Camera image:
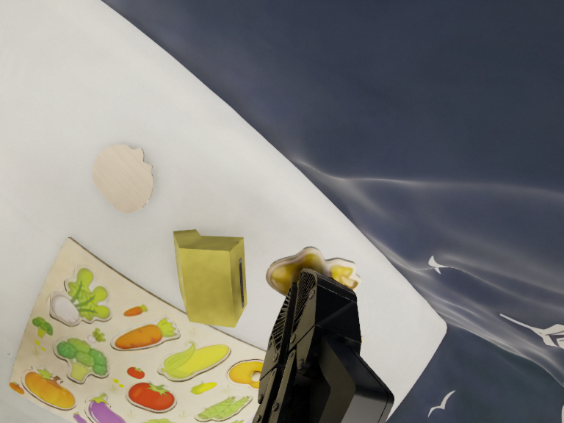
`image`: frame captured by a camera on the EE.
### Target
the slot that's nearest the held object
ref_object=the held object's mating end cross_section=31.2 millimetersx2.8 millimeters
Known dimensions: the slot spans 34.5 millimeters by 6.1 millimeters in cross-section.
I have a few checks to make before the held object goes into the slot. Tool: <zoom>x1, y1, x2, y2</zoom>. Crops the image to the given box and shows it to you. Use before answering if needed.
<zoom>200, 190, 420, 410</zoom>
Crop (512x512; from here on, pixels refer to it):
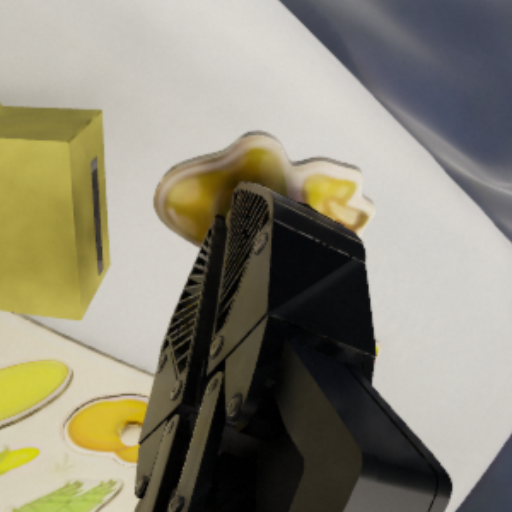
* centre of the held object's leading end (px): [153, 201]
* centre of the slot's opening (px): [97, 218]
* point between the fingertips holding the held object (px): [261, 220]
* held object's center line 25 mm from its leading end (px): [234, 204]
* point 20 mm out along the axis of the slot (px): [157, 222]
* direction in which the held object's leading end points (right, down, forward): [-0.99, 0.00, 0.16]
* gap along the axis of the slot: 20.1 mm
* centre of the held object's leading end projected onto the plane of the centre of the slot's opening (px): [91, 198]
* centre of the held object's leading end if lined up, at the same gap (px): [157, 222]
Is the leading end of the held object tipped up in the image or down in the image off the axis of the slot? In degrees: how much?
0.5 deg up
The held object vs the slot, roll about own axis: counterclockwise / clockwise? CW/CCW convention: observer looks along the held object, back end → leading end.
counterclockwise
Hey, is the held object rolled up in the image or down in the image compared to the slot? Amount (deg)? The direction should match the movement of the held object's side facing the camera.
12.4 deg down
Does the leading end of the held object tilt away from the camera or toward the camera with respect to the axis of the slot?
away
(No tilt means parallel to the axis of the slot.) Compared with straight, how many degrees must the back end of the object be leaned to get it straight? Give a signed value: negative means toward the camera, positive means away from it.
+2.4°
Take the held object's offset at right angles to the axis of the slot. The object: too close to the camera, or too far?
Too close
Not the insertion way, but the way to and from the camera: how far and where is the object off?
8.9 mm too close to the camera
